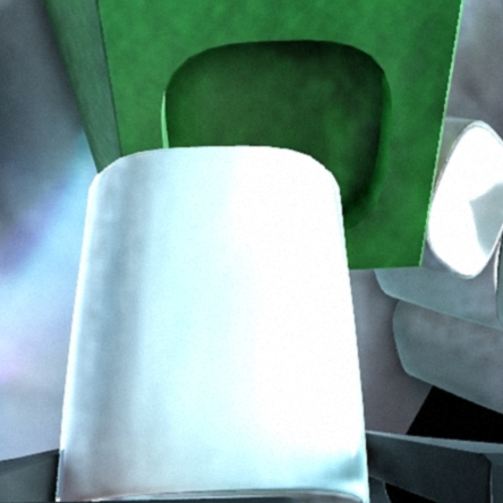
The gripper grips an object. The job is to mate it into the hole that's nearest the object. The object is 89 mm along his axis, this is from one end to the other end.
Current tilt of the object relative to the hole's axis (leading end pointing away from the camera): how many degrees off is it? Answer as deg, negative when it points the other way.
-22

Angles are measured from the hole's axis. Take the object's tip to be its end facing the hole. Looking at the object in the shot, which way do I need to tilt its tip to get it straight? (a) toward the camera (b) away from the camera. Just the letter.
b

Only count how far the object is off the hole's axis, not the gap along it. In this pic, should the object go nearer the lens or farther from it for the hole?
Nearer
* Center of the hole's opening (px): (277, 151)
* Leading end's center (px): (218, 217)
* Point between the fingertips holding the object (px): (216, 462)
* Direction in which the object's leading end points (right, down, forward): [-0.04, -0.84, 0.55]
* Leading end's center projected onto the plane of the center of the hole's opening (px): (218, 181)
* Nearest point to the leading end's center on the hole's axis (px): (282, 185)
